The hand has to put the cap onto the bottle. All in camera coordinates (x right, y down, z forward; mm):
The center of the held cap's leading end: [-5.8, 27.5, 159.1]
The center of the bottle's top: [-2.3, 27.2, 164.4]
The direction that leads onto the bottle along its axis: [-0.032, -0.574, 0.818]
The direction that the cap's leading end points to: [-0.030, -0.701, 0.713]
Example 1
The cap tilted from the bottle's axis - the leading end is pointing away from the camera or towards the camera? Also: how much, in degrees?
9 deg towards
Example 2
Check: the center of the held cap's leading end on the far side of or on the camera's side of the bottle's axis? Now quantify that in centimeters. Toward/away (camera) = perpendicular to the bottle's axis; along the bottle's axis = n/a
0.3 cm to the camera's side
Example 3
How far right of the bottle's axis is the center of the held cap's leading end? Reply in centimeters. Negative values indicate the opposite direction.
-0.4
